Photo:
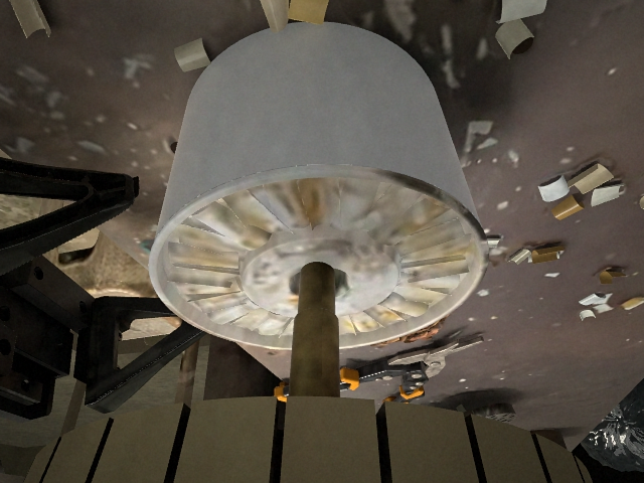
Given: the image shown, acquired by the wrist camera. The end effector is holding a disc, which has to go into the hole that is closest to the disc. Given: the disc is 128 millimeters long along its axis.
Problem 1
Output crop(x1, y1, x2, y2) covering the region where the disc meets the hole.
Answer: crop(190, 170, 430, 410)
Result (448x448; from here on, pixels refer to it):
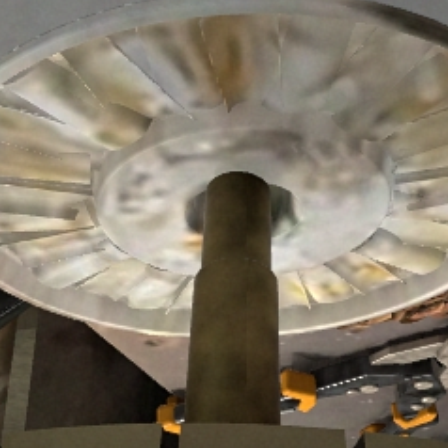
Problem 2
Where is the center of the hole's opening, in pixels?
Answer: [244, 214]
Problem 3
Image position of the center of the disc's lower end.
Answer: [238, 192]
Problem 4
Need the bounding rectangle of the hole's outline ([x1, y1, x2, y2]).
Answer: [186, 183, 301, 242]
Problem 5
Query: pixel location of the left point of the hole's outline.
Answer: [186, 217]
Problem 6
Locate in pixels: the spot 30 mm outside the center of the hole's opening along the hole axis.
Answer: [250, 346]
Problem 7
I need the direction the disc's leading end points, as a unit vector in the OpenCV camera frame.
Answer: [0.01, -0.70, 0.71]
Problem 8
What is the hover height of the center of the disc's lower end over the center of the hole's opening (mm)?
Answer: 3.2
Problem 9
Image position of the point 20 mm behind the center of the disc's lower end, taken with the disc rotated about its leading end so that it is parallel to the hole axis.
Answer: [242, 283]
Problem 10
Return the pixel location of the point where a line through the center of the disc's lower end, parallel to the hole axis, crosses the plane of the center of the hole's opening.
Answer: [237, 178]
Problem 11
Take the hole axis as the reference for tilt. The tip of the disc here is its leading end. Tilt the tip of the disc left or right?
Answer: Left
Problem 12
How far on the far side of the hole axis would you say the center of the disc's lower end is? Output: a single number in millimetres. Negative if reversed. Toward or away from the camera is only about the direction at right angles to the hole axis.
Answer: -14.3
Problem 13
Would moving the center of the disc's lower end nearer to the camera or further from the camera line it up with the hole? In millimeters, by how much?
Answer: 14.3 mm further
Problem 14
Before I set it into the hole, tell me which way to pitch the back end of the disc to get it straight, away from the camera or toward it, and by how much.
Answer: Away from the camera by 9°
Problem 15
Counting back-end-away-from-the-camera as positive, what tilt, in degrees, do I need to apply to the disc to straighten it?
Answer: 9 degrees
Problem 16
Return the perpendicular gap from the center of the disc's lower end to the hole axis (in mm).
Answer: 14.3
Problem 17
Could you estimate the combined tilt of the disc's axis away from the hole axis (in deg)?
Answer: 10
